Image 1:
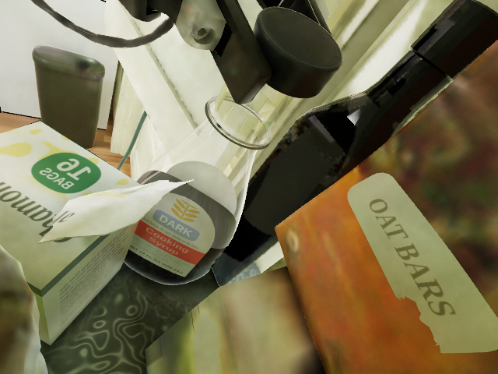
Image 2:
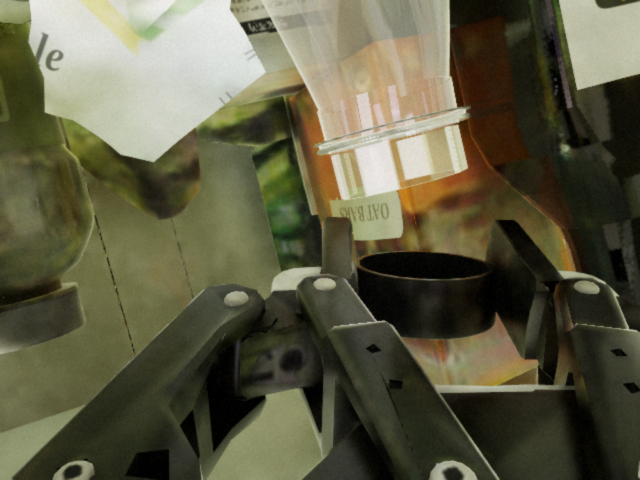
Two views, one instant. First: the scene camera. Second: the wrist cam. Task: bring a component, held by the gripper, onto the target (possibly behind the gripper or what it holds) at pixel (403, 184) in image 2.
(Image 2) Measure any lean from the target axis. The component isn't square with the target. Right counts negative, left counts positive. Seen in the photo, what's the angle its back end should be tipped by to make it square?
-14°
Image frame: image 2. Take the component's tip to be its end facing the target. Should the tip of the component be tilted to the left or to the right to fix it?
The tip should be tilted to the left.
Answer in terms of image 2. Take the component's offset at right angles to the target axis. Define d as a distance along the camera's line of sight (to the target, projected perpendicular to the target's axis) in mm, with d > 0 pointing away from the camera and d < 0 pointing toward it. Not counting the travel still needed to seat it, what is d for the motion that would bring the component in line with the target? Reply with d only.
-5.1
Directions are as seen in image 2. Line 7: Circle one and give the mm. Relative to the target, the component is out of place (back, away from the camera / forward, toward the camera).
Back, away from the camera, 5.1 mm
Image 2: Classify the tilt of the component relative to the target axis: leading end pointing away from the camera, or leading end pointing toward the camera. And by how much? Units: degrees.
2° toward
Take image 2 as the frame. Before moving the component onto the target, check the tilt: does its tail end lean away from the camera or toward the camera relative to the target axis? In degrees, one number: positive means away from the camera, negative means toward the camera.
+2
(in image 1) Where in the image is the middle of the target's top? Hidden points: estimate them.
x=253, y=100
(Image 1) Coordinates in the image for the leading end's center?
x=285, y=68
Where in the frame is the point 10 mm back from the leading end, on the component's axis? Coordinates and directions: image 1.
x=296, y=48
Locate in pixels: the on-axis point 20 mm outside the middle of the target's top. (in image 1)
x=274, y=65
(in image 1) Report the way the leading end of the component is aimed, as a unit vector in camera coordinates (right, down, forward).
[-0.36, 0.47, 0.81]
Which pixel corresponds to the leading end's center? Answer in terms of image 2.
x=423, y=262
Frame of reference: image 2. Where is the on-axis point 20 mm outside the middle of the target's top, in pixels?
x=419, y=258
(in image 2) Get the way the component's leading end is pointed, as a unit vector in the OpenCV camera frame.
[0.00, -0.98, -0.18]
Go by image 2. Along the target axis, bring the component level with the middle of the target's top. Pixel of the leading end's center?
x=405, y=183
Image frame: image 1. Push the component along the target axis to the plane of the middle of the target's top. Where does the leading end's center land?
x=260, y=107
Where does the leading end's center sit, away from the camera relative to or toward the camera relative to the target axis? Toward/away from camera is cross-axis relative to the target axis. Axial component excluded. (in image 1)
toward
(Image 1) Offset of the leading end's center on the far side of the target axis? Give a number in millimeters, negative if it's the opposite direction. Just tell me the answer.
-1.7
